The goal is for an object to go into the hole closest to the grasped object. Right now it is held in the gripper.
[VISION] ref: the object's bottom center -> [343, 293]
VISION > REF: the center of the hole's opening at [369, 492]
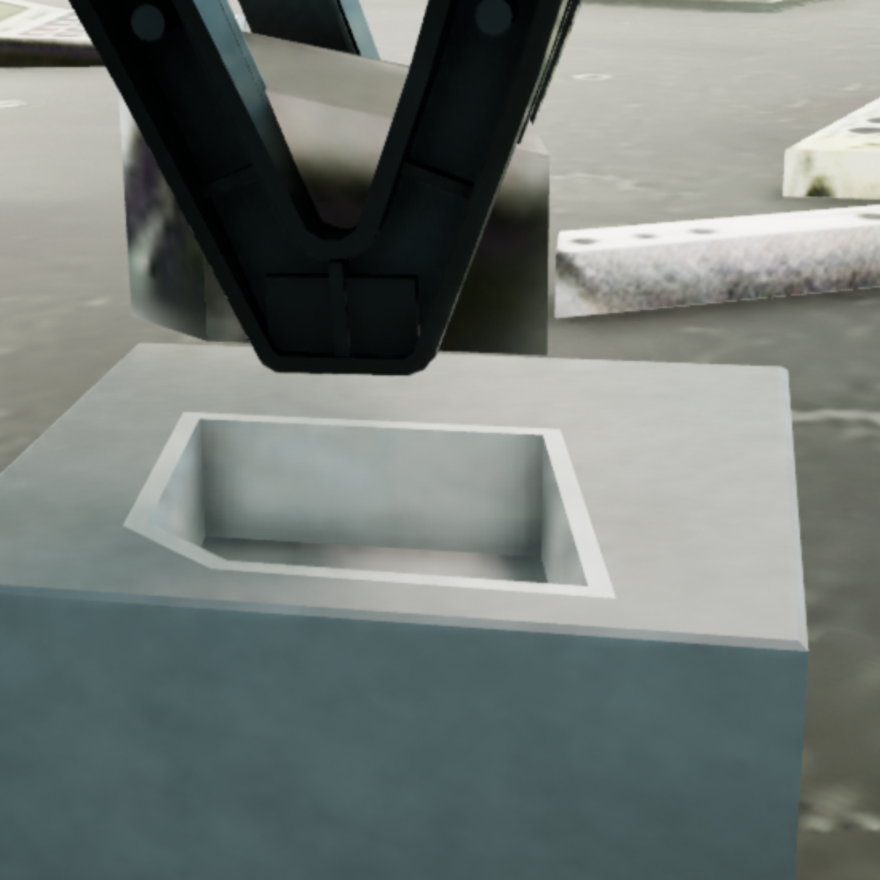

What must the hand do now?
Shift the object 0.002 m right. Then push it straight in.

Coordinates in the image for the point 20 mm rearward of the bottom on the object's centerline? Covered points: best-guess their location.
[338, 70]

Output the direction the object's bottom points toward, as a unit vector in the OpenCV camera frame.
[0.03, 0.95, 0.31]

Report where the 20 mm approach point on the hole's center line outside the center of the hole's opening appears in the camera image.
[365, 282]

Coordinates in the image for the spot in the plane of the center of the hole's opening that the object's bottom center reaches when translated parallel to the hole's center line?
[347, 489]
